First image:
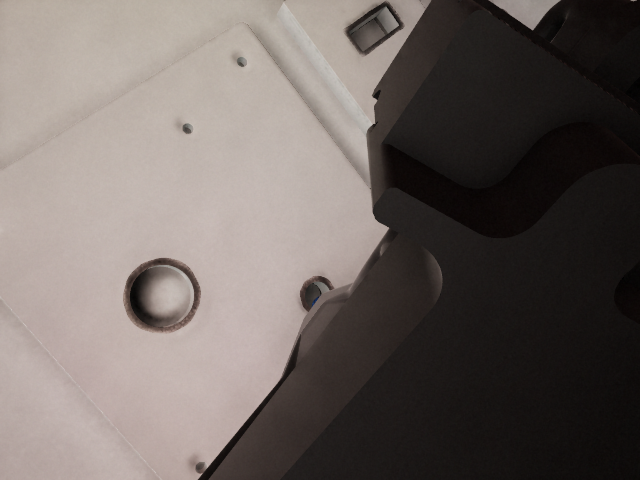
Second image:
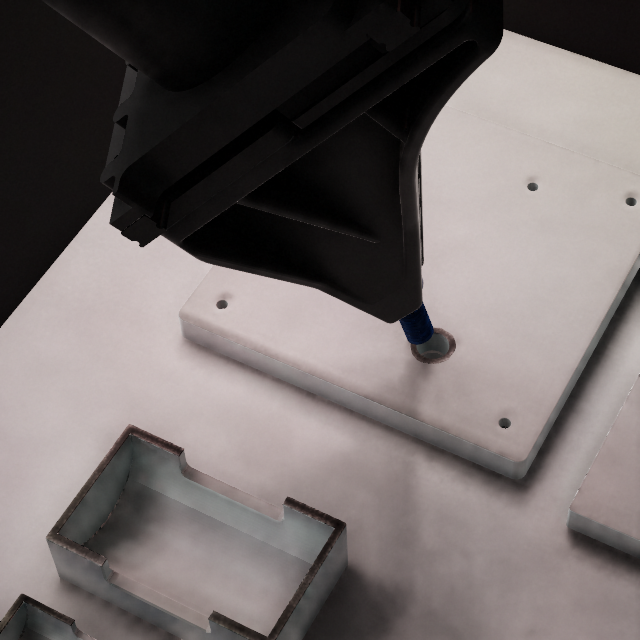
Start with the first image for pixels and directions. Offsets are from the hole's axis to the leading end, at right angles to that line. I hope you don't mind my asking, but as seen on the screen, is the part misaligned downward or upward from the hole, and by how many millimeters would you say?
Downward, 4 mm

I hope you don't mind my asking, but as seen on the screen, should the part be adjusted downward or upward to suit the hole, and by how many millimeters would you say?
Upward, 4 mm

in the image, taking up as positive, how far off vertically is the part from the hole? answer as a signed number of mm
-4 mm

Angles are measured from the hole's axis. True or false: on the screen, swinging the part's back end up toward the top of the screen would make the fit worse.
False

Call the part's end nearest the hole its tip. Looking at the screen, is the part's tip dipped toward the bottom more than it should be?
No

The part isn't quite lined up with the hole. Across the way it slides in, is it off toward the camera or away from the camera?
toward

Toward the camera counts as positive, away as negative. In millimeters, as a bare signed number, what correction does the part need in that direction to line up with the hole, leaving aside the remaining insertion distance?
-1

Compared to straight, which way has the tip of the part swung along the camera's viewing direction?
Away from the camera

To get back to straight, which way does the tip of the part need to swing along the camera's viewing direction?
Toward the camera
